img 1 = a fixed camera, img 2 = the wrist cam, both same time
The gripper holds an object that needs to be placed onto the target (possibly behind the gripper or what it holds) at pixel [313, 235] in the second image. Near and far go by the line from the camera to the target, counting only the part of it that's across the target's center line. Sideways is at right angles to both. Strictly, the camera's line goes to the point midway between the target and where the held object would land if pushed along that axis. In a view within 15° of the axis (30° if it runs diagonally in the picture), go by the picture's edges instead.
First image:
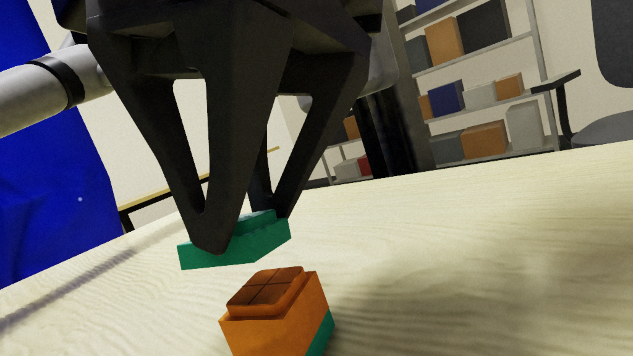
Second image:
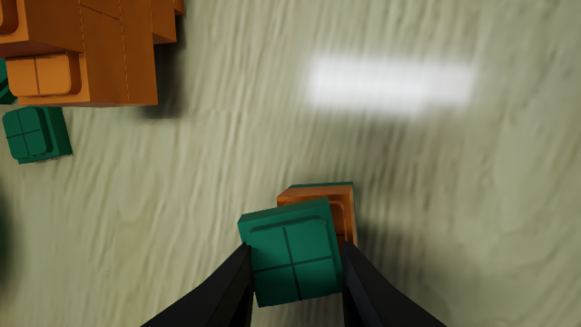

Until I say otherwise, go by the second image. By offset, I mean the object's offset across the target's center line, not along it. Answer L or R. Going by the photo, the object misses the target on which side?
L
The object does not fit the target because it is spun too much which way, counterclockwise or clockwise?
counterclockwise
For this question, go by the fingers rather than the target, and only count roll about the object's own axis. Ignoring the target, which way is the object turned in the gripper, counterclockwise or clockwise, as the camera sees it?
It's turned counterclockwise in the gripper.
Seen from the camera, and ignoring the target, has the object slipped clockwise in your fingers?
No
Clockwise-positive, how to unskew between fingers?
+12.4°
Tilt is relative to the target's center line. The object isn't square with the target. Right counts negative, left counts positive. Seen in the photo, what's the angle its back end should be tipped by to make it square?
11.1°
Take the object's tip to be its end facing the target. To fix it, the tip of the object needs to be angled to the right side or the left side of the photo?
It needs to be angled to the right side.
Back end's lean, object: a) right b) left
a
